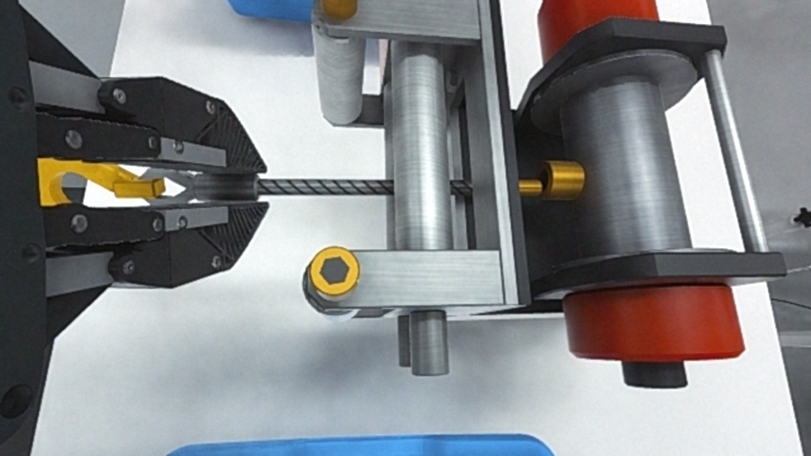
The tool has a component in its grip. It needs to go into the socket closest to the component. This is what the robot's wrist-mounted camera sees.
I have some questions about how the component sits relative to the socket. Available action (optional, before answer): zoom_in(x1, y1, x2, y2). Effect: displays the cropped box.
zoom_in(470, 110, 600, 240)
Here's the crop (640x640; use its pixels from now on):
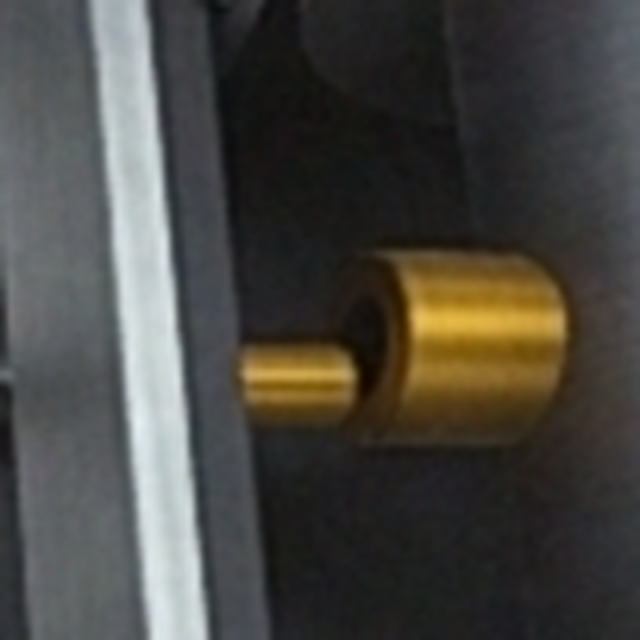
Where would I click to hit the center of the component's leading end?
[342, 385]
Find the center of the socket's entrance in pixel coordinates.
[364, 347]
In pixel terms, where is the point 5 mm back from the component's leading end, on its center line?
[297, 385]
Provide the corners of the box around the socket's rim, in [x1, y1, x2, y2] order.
[344, 302, 385, 392]
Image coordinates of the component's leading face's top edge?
[343, 346]
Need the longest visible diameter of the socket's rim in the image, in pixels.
90
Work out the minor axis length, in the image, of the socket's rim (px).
41
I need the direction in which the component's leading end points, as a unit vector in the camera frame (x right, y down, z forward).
[0.99, -0.01, 0.15]
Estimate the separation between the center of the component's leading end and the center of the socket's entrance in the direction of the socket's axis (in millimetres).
2.3
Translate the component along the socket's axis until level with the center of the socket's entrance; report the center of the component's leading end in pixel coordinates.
[362, 385]
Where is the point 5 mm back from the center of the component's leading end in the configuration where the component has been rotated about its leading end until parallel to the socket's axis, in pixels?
[296, 384]
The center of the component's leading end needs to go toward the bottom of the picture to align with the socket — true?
no
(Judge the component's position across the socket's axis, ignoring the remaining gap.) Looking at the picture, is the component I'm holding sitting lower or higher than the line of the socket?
lower
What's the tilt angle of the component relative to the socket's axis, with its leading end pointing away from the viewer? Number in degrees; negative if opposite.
1.2
